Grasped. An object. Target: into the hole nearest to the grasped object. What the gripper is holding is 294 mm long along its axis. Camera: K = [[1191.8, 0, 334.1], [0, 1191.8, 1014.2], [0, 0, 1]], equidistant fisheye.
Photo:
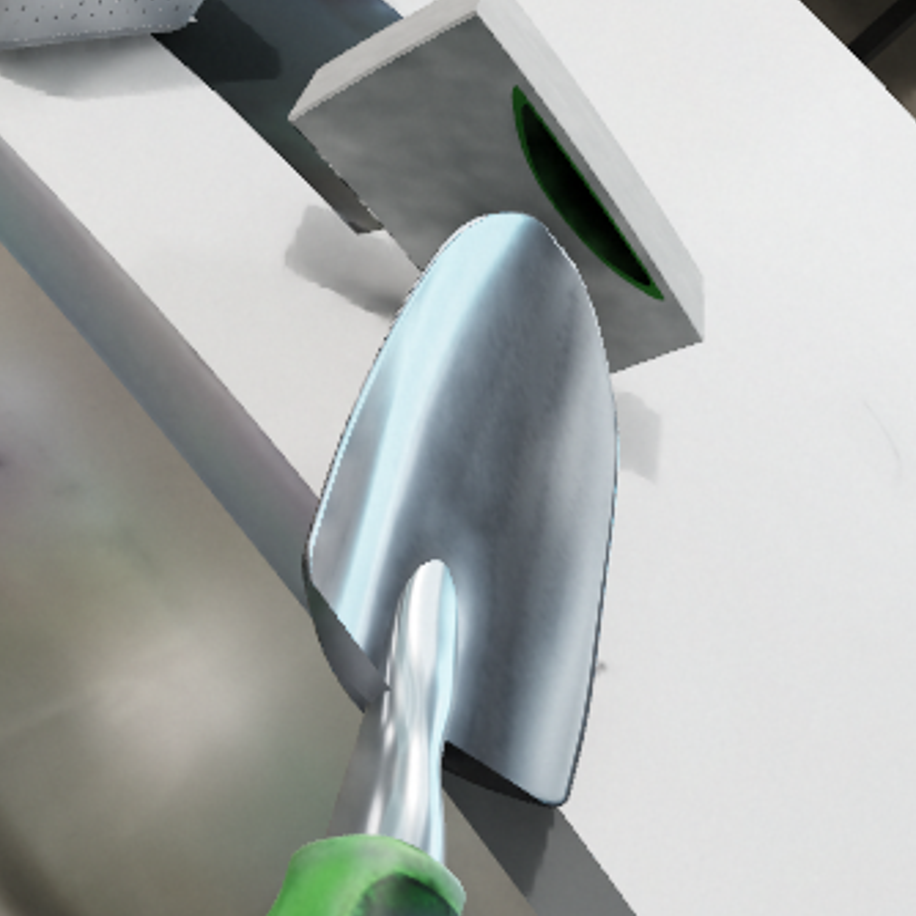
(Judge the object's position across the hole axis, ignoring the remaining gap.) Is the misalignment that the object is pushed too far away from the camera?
Yes
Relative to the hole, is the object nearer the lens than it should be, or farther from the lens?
Farther
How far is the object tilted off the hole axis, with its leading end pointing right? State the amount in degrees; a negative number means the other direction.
5
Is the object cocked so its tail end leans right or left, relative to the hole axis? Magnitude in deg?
Left, 5 deg
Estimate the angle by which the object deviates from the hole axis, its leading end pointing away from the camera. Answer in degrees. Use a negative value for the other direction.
-8
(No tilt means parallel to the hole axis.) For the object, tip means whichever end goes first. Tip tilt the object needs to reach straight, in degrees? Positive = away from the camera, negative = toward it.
+8°
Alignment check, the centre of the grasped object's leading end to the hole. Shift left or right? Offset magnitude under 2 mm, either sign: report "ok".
Right
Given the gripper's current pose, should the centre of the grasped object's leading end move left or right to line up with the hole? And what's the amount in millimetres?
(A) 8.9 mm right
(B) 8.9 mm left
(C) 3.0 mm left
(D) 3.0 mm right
D
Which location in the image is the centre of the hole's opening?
(577,203)
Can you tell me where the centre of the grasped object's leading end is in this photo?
(557,243)
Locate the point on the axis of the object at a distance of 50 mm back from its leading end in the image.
(513,385)
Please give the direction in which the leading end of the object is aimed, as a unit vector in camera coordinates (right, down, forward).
[0.28, -0.93, 0.24]
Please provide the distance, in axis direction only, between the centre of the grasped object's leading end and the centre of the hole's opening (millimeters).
11.9 mm
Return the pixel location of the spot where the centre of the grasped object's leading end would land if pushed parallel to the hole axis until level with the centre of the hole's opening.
(561,219)
